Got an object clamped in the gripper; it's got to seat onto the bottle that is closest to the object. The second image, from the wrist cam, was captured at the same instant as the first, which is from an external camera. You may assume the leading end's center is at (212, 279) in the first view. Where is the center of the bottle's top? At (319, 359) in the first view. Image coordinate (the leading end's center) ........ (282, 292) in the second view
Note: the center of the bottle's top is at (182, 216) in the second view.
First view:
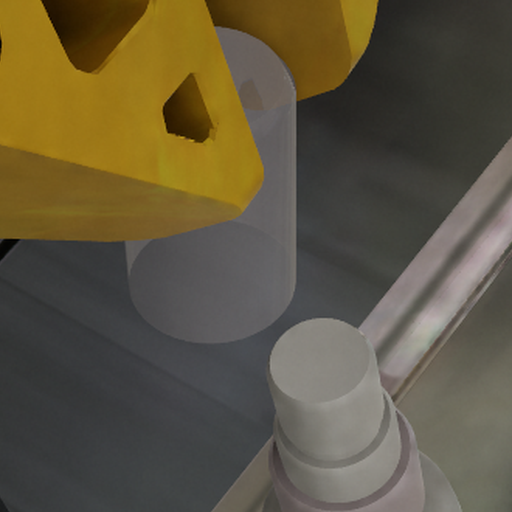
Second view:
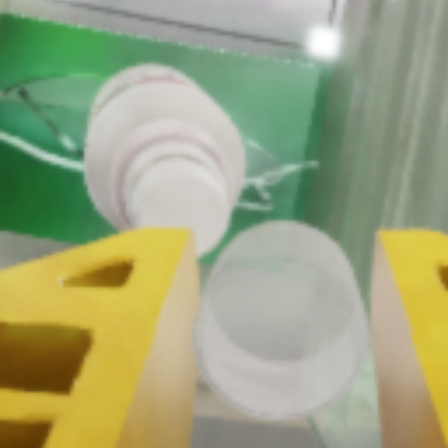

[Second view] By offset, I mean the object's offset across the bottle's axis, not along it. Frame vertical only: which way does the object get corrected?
Toward the top
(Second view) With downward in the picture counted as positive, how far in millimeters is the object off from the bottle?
+3.9 mm
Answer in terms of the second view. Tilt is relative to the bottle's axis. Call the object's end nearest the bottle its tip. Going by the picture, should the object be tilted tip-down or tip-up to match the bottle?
tip-up
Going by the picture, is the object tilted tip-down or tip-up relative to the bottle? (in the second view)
tip-down
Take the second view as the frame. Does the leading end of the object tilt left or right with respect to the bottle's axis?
right
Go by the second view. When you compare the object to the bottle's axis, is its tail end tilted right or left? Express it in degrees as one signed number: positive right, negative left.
-9
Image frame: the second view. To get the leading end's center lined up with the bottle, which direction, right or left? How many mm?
left, 9.6 mm
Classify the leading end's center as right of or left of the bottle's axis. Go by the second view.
right
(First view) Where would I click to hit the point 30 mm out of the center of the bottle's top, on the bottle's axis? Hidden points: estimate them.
(283, 190)
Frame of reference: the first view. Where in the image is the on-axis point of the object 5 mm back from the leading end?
(210, 243)
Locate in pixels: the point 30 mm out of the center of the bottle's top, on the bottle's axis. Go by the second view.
(198, 270)
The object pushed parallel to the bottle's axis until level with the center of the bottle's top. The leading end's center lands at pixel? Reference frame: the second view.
(253, 243)
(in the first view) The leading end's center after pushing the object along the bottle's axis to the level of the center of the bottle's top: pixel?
(252, 415)
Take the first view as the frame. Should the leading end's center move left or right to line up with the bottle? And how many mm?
right, 8.9 mm
